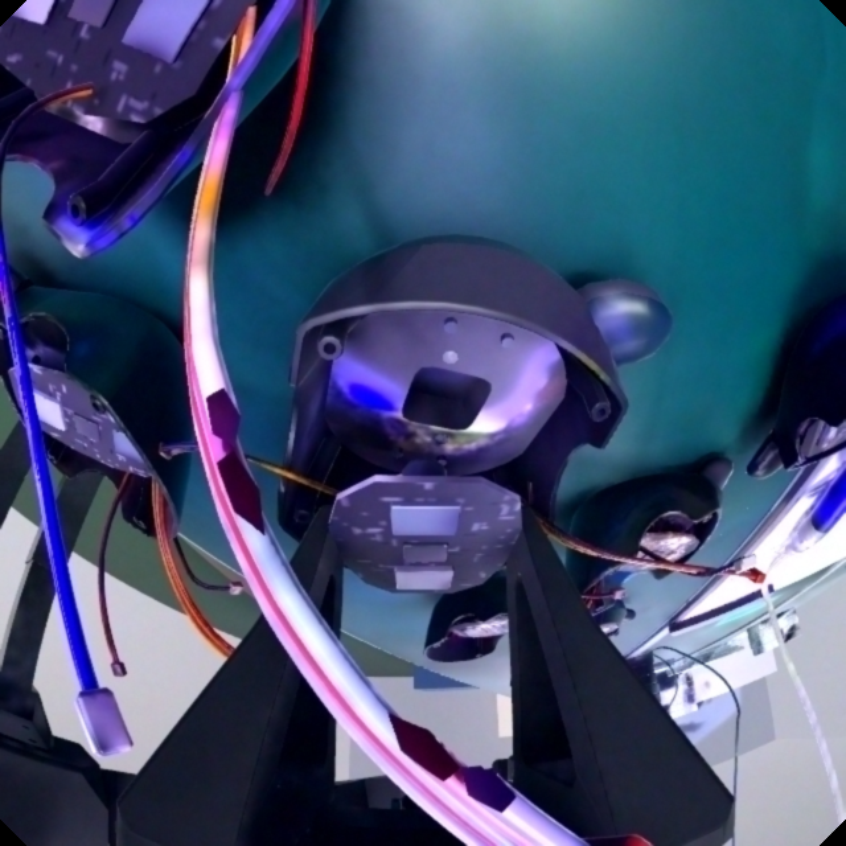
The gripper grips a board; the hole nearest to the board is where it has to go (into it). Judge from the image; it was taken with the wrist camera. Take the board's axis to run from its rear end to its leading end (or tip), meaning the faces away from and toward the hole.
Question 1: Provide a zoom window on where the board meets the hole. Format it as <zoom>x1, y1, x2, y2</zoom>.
<zoom>260, 290, 560, 590</zoom>
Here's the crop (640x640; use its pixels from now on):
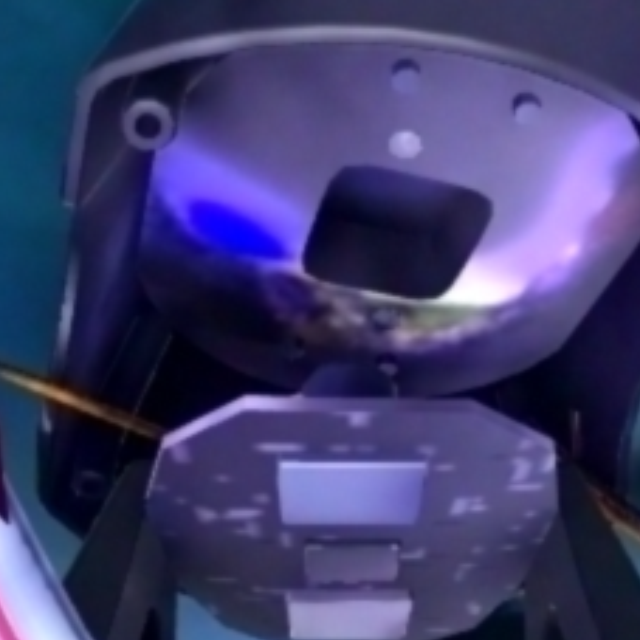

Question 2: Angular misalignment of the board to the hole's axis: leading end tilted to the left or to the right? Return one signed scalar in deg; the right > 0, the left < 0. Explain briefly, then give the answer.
Leading end at (349, 382)
20 mm back along its center line: (350, 526)
If it were straight, that would be at (350, 525)
The difference has a component of 0.4 px to the right
At about 8.83 px/mm, that's 0.4 / 8.83 = 0.0 mm
Its rear end leans asin(0.0 / 20) = 0° that way
=> 0

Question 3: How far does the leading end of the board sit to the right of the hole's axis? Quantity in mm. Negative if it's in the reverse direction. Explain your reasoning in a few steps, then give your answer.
Leading end at (349, 382), hole at (394, 237)
Gap along the axis ≈ 13.0 mm
Pushed straight in, it lands at (349, 304)
Its miss has a component of 47.8 px to the left
Scale that way ≈ 7.66 px/mm
Offset = 47.8 / 7.66 = 6.2 mm
=> -6.2

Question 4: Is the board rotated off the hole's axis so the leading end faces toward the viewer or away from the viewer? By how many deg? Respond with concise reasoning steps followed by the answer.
If it were straight, the board would be seen about 54° from end-on
It's seen about 55° from end-on
Its rear end leans 55 - 54 = 1° away from the viewer, so its leading end points toward the viewer
=> toward, 1°

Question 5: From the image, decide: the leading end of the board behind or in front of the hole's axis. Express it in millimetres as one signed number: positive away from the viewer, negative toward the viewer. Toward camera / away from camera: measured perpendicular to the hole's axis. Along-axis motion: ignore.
12.6
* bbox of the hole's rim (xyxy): [292, 156, 505, 305]
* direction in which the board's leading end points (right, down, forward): [-0.01, -0.75, 0.66]
